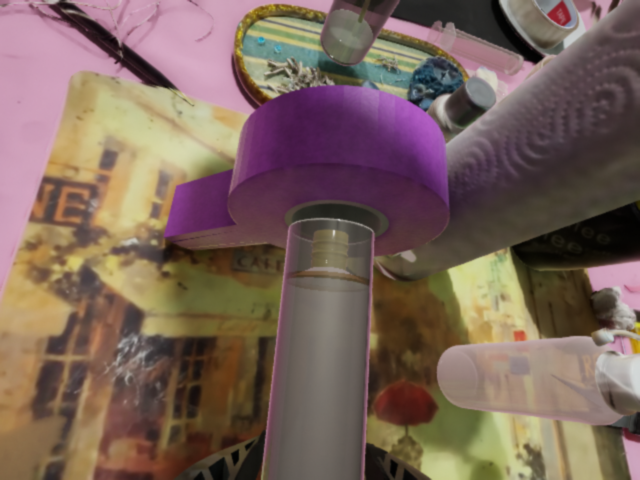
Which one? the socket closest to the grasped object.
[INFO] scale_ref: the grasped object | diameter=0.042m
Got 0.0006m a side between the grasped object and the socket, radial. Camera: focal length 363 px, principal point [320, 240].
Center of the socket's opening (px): [336, 223]
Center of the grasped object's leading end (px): [331, 232]
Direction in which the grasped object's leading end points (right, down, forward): [0.08, -0.96, 0.27]
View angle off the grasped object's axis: 73°
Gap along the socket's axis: 2.7 mm
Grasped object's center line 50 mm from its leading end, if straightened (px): [323, 336]
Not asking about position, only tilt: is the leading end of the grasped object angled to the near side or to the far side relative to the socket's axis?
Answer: Near side
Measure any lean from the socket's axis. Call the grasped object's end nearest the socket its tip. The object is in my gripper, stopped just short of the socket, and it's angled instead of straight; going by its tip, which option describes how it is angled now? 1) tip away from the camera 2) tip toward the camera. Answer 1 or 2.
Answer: 2
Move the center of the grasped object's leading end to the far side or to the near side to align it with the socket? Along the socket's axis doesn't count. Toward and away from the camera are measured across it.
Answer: Near side
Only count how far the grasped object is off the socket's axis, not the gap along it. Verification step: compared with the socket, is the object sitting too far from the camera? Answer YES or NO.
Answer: YES
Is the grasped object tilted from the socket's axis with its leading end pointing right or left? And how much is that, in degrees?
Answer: 0°
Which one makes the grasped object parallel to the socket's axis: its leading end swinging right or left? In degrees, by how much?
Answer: 0°
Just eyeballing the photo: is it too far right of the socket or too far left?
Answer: It's too far left.
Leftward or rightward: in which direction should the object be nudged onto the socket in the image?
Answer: Rightward
